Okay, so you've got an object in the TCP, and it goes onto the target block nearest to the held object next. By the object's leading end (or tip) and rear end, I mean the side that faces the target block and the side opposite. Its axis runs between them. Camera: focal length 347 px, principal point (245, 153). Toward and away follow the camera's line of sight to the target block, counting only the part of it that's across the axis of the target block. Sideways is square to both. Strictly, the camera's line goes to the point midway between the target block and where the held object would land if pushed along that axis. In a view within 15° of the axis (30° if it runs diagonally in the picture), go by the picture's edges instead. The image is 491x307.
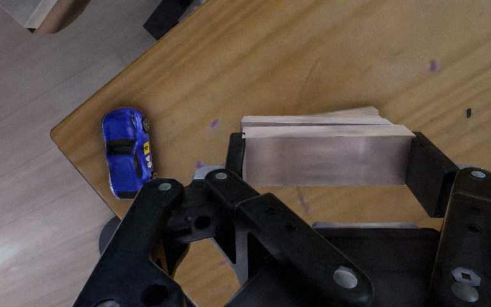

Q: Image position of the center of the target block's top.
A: (314, 146)

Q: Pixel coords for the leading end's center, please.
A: (320, 149)

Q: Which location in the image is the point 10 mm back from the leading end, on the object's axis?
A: (324, 157)

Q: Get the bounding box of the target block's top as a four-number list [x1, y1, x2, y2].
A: [239, 121, 394, 172]

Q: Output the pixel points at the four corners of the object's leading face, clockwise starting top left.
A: (242, 126), (403, 124), (395, 171), (244, 172)

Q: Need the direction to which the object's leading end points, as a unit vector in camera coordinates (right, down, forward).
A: [0.02, -0.40, 0.92]

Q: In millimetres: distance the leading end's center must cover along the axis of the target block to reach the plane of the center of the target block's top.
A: 7 mm

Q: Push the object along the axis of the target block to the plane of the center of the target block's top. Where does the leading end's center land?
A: (319, 145)

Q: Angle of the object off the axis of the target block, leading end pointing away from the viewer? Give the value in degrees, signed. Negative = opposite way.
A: -7.2

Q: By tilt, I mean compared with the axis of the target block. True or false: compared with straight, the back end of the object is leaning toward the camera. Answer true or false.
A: false

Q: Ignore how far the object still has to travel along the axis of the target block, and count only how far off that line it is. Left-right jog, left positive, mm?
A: 3 mm

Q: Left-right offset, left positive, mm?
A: -3 mm

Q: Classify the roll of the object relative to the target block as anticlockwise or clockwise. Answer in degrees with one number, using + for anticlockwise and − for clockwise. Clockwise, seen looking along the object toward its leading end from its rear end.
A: 0.7

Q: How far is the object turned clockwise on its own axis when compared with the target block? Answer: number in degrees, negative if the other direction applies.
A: -0.7
